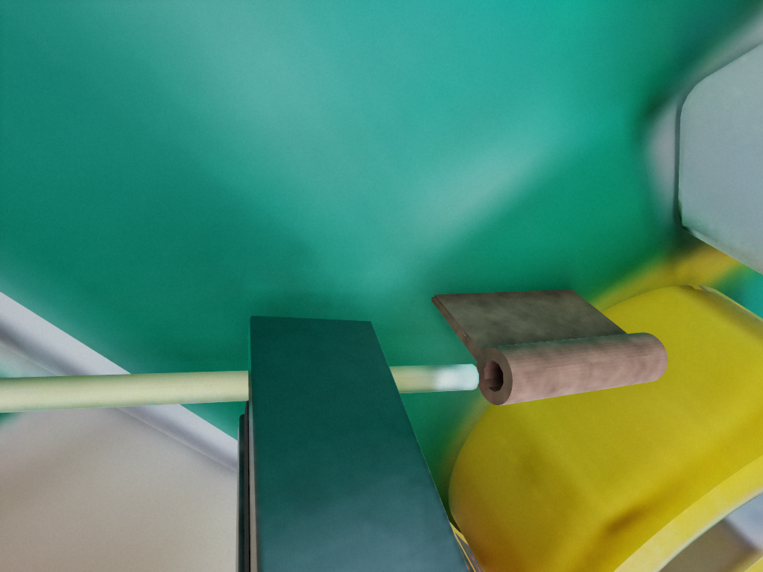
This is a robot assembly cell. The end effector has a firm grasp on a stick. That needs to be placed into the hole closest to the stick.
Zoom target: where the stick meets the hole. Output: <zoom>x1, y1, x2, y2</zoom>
<zoom>380, 310, 520, 450</zoom>
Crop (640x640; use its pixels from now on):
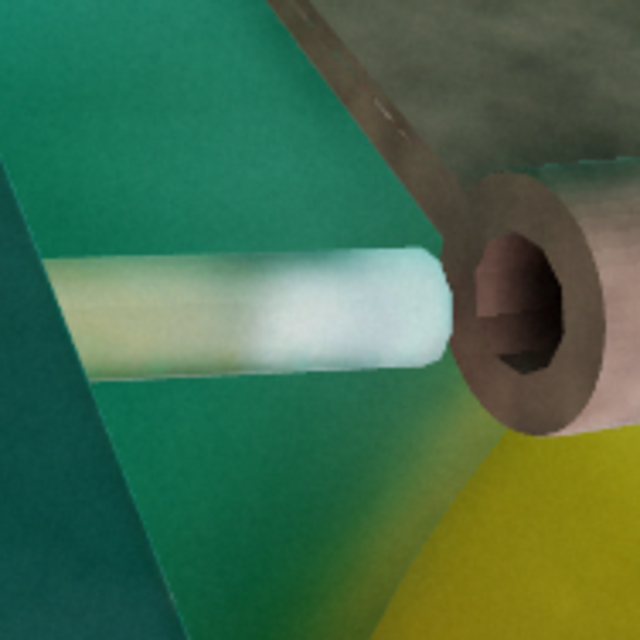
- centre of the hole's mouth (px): (518, 302)
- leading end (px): (422, 306)
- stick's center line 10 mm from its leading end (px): (225, 314)
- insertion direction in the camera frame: [0.90, -0.03, 0.44]
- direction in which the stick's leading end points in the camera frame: [0.94, 0.03, 0.34]
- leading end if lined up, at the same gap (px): (489, 306)
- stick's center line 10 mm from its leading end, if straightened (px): (236, 329)
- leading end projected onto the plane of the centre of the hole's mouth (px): (450, 303)
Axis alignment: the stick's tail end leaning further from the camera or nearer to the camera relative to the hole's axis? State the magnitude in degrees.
further, 5°
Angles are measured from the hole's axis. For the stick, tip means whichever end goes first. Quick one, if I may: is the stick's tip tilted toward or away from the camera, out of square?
Toward
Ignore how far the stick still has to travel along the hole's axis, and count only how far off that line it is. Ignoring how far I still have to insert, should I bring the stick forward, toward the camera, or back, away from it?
I should bring it forward.
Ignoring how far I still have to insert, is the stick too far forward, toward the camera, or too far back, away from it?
It's too far back.
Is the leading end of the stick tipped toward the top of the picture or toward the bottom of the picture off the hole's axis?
down
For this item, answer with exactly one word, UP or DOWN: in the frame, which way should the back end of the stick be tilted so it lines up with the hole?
DOWN
